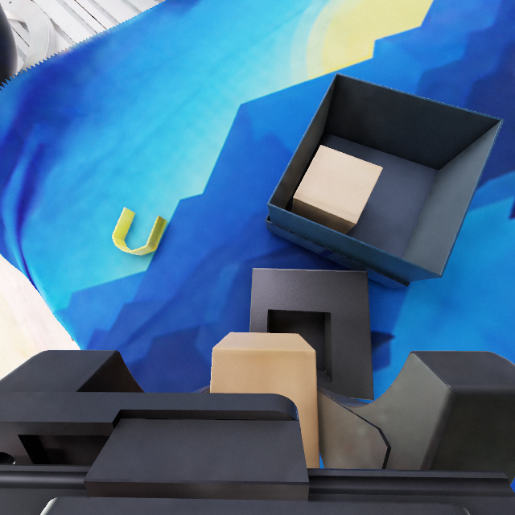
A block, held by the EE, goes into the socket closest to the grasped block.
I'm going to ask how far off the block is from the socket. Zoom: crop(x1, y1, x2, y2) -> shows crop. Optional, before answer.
crop(150, 240, 380, 470)
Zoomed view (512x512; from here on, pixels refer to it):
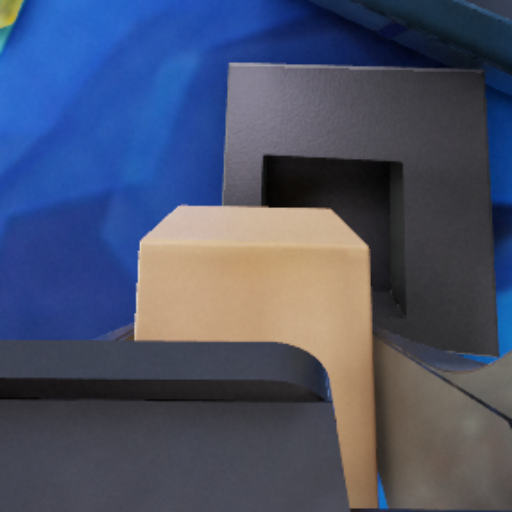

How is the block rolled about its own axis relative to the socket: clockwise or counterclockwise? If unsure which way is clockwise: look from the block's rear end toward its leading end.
counterclockwise

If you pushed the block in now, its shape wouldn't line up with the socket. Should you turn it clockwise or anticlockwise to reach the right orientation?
Turn it clockwise.

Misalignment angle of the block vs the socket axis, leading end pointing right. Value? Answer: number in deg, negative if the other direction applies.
-5

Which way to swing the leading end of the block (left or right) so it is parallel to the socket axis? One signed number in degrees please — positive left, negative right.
-5

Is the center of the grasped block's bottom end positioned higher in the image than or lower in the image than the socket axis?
lower

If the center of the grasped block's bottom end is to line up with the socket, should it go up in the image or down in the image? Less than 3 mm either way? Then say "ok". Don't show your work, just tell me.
up
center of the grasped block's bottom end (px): (253, 292)
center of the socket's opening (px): (331, 232)
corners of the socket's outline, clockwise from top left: (262, 154), (403, 161), (406, 318), (257, 305)
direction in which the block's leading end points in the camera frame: [0.03, 0.20, 0.98]
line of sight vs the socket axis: 12°

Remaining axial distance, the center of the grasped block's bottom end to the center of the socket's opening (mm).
Hard to tell when looking along the axis: roughly 14 to 37 mm. A look from the side would help.
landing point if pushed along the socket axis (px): (260, 267)
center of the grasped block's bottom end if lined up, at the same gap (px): (337, 251)
